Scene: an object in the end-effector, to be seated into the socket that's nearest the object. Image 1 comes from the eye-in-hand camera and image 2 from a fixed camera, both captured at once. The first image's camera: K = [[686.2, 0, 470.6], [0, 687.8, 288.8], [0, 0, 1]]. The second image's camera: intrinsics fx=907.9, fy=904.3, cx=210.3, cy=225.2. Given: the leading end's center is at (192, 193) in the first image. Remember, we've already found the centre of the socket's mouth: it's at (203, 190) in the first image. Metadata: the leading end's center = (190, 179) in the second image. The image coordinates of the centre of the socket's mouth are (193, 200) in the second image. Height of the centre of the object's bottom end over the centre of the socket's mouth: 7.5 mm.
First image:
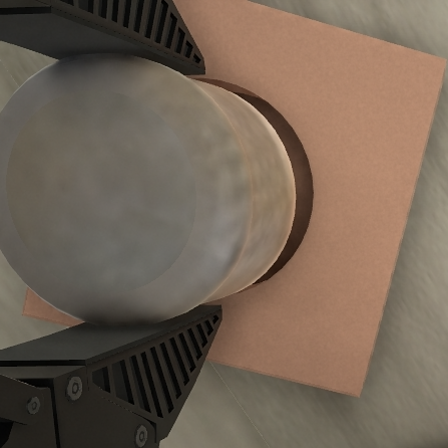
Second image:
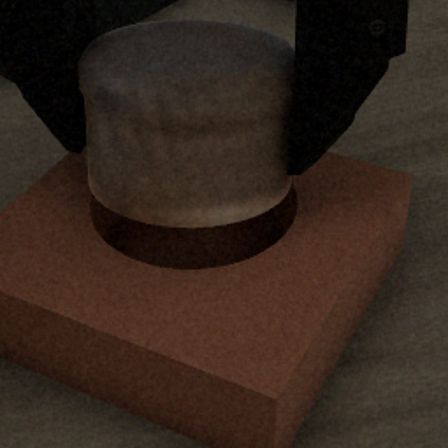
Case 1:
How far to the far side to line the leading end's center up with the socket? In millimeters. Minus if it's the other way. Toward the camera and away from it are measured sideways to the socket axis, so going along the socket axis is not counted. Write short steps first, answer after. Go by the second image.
The second image: leading end at (190, 179), socket at (193, 200)
The first image: leading end at (192, 193), socket at (203, 190)
Let g be the gap along the axis, d the offset away from the second image's camera, and s the offset to the right in the second image
s ≈ -0.8 mm
In the second image it looks 6.7 mm out along the axis: 0.79 g + 0.61 d = 6.7
In the first image it looks 3.1 mm out along the axis: 0.3 g + 0.91 d + 0.29 s = 3.1
Solving: g = 7.6 mm, d = 1.2 mm
Final answer: -1.2
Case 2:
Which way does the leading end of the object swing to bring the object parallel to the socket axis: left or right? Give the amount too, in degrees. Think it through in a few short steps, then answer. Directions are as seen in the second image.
Leading end at (190, 179)
30 mm back along its center line: (189, 91)
If it were straight, that would be at (186, 98)
The difference has a component of 3.3 px right
At about 3.33 px/mm, that's 3.3 / 3.33 = 1.0 mm
Its rear end leans asin(1.0 / 30) = 2° that way, so its leading end points left
Final answer: Right, 2°
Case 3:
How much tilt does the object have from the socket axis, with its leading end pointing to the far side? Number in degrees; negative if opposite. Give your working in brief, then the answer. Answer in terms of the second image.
Leading end at (190, 179)
30 mm back along its center line: (189, 91)
If it were straight, that would be at (186, 98)
The difference has a component of 8.2 px to the far side
At about 1.74 px/mm, that's 8.2 / 1.74 = 4.7 mm
Its rear end leans asin(4.7 / 30) = 9° that way, so its leading end points to the near side
Final answer: -9
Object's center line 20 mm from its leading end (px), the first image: (155, 193)
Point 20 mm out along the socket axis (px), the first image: (180, 189)
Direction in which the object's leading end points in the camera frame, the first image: [0.10, -0.14, 0.99]
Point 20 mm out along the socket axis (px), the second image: (191, 149)
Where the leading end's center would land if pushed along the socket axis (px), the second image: (191, 198)
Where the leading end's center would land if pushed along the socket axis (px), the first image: (200, 193)
